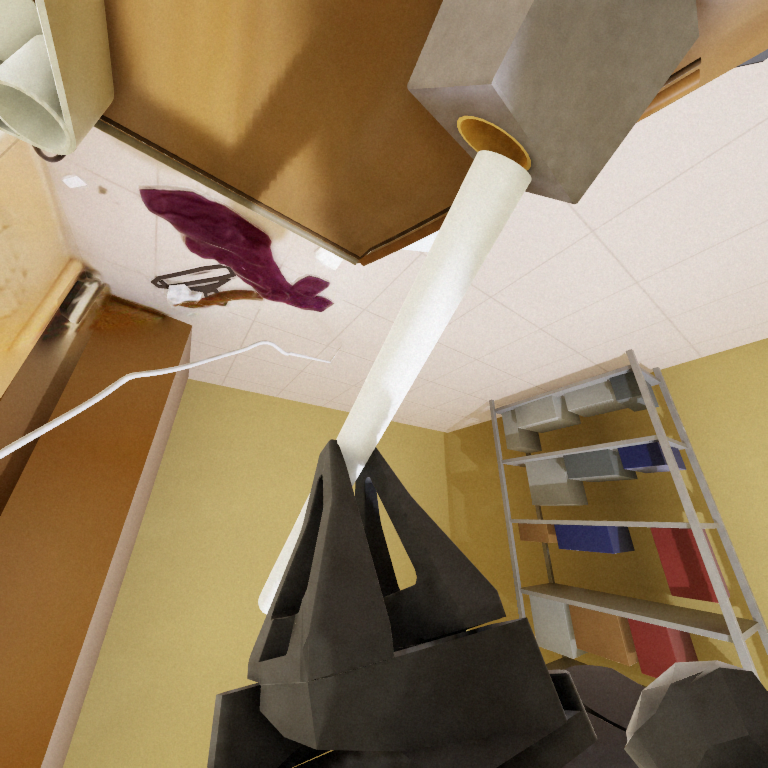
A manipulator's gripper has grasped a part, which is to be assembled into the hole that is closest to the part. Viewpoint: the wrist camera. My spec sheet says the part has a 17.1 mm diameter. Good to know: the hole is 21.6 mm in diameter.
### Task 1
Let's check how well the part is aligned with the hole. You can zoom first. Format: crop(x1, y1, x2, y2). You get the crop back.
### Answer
crop(290, 0, 620, 330)
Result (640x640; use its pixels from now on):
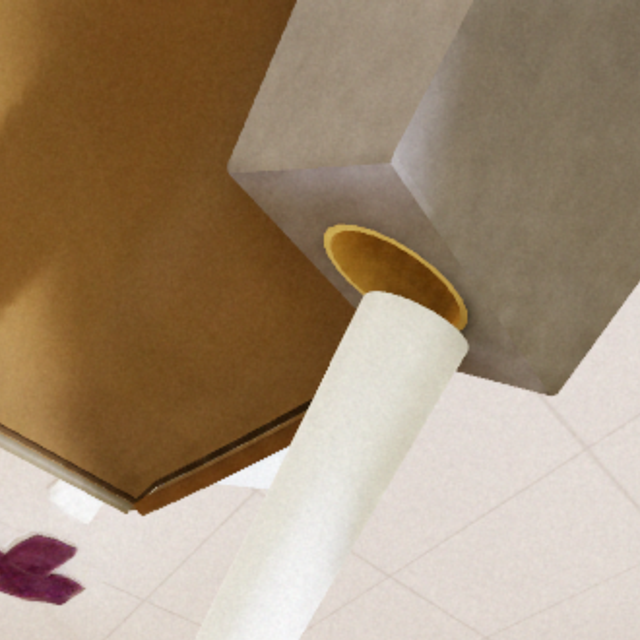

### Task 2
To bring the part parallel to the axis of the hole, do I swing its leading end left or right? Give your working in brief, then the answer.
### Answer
Leading end at (415, 324)
30 mm back along its center line: (309, 521)
If it were straight, that would be at (300, 516)
The difference has a component of 10.1 px right
At about 5.89 px/mm, that's 10.1 / 5.89 = 1.7 mm
Its rear end leans asin(1.7 / 30) = 3° that way, so its leading end points left
Answer: Right

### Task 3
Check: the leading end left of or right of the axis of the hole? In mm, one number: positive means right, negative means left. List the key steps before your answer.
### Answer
Leading end at (415, 324), hole at (394, 282)
Gap along the axis ≈ 2.7 mm
Pushed straight in, it lands at (426, 304)
Its miss has a component of 39.1 px right
Scale that way ≈ 6.93 px/mm
Offset = 39.1 / 6.93 = 5.6 mm
Answer: +5.6

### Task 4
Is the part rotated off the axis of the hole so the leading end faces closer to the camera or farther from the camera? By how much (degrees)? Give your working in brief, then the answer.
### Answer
If it were straight, the part would be seen about 75° from end-on
It's seen about 76° from end-on
Its rear end leans 76 - 75 = 1° farther from the camera, so its leading end points closer to the camera
Answer: Closer, 1 degree

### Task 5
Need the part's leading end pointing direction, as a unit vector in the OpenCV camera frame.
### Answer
[0.42, -0.79, -0.44]
